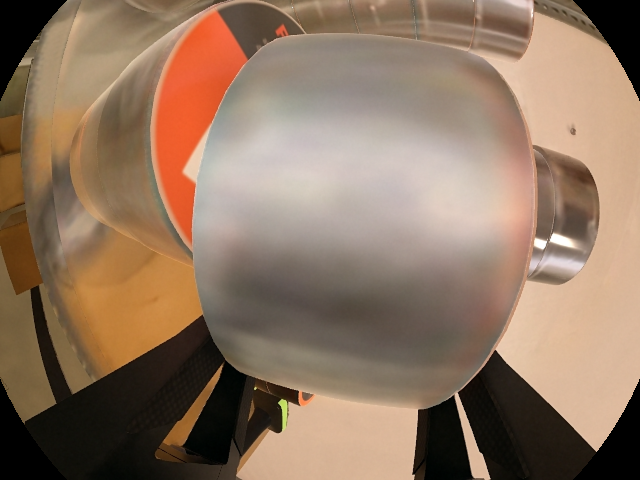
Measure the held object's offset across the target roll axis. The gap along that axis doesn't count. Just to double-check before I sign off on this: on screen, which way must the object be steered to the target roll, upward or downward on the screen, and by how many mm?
Upward, 29.8 mm
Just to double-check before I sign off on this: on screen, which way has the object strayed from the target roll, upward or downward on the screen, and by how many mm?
Downward, 29.8 mm
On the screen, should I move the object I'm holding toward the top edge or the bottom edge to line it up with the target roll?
top
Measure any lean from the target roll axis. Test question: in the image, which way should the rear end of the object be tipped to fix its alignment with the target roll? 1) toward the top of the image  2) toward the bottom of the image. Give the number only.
1
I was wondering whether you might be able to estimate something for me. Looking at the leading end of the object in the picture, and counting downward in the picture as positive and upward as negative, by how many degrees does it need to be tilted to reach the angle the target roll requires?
+2°
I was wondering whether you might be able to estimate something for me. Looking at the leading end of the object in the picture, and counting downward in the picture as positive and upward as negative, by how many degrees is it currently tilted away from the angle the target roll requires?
-2°
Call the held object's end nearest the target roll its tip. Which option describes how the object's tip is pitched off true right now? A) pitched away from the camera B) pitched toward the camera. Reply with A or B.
B
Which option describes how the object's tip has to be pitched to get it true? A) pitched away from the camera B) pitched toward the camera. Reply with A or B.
A
